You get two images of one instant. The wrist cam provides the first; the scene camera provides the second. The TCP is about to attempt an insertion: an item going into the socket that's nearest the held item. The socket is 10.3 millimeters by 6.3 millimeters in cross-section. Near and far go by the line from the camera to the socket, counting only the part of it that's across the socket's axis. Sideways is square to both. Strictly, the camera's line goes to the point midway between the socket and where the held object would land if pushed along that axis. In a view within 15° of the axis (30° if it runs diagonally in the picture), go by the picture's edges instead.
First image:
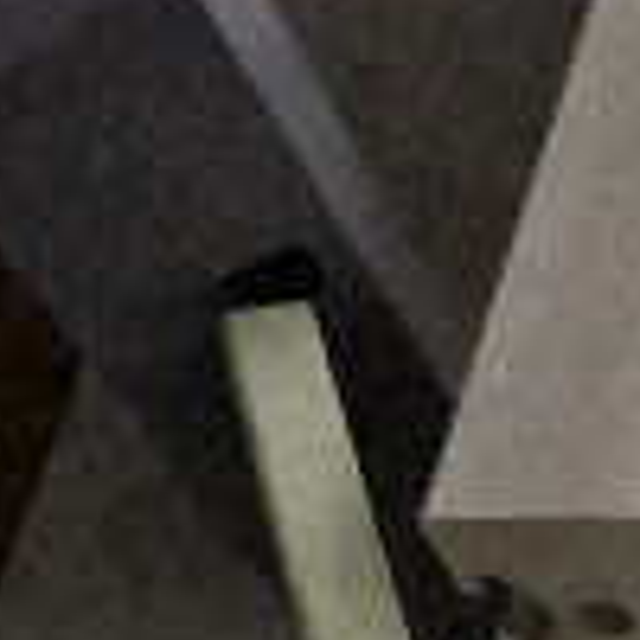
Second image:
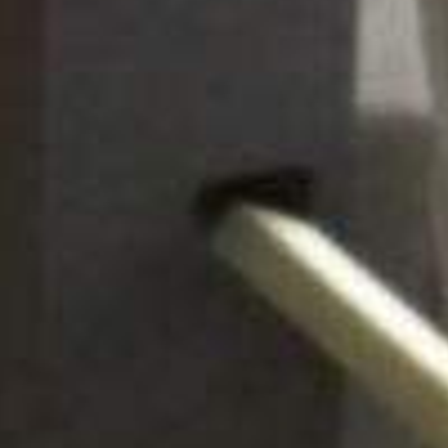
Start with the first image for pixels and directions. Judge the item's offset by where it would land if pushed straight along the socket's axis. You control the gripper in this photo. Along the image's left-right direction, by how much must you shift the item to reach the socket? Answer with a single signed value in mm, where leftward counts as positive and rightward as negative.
-0.6 mm
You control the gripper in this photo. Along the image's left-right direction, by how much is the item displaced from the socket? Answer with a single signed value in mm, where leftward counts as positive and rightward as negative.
+0.6 mm
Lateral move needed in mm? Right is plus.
0.6 mm
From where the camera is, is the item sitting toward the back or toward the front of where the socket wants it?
back
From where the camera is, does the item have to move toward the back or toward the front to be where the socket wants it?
front
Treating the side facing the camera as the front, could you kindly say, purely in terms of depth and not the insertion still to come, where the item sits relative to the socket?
Behind it
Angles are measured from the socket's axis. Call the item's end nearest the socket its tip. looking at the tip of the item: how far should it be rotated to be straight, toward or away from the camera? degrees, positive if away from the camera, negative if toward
+6°
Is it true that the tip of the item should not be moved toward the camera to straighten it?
Yes
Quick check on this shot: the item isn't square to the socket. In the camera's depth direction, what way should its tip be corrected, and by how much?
Away from the camera, 6°
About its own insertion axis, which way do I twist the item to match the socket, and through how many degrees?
Counterclockwise, through 27 degrees.
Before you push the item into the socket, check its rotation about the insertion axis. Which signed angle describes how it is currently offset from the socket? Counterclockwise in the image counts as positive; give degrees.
-27°
